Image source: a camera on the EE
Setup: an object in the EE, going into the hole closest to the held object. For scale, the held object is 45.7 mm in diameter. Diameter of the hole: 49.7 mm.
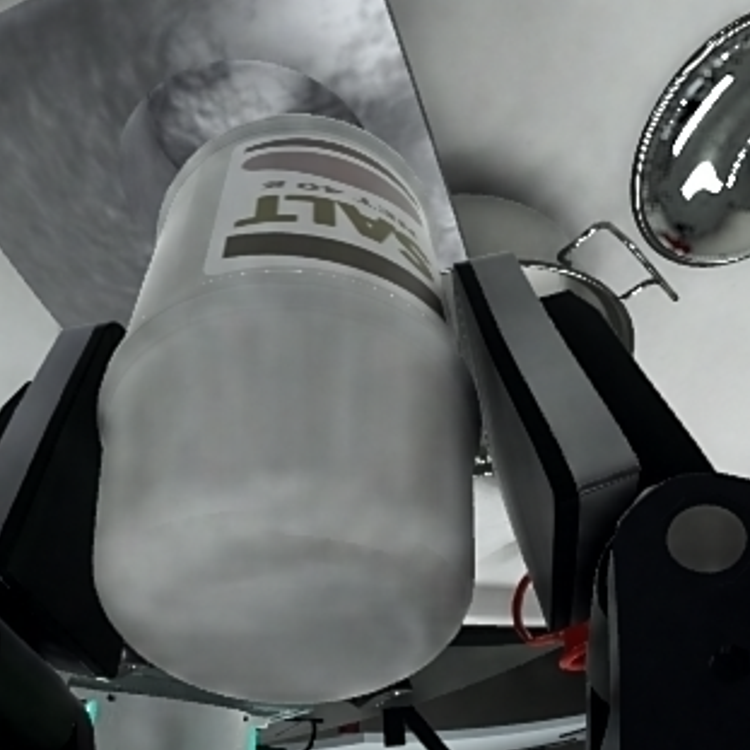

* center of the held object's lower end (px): (296, 249)
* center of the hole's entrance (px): (245, 180)
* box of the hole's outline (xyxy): [118, 60, 375, 275]
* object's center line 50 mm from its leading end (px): (282, 462)
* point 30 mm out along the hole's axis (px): (228, 289)
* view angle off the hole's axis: 35°
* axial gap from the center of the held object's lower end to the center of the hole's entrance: 20.7 mm
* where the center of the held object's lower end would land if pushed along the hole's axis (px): (298, 179)
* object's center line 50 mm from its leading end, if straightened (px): (291, 537)
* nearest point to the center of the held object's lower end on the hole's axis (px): (234, 250)
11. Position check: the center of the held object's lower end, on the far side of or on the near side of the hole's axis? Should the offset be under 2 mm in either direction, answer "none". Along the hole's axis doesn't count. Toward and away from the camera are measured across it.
none
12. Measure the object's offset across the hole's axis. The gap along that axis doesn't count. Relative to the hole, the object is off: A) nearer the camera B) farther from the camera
A
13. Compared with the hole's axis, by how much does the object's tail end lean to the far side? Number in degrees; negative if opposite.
-16
